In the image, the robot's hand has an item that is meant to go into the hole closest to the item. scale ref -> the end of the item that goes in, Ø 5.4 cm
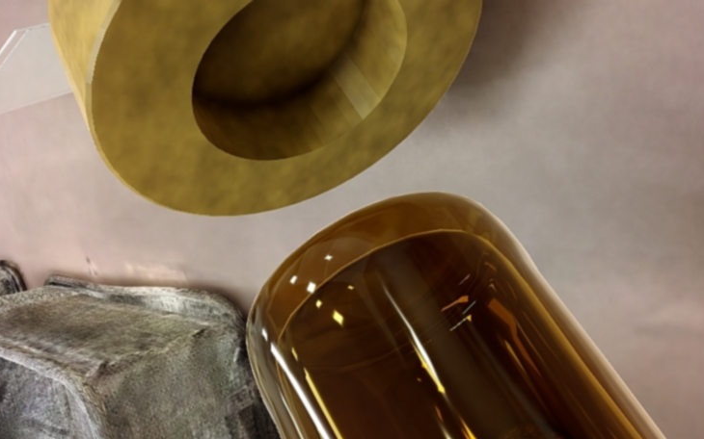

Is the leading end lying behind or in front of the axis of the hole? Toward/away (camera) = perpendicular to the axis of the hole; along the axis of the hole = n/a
In front
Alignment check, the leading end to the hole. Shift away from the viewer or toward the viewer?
Away
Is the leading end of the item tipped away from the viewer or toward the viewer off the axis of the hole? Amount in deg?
Away, 5 deg
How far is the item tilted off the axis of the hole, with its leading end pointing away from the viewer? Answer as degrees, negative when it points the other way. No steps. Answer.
5
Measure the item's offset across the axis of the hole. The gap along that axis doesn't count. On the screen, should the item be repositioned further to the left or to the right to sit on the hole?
It should be repositioned further to the right.
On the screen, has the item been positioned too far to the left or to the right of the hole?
It has been positioned too far to the left.
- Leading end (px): (368, 278)
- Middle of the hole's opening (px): (305, 77)
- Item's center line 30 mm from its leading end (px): (446, 413)
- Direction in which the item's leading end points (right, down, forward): [-0.43, -0.72, 0.54]
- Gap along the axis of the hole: 54.2 mm
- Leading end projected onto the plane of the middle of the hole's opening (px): (257, 92)
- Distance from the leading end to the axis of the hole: 12.2 mm
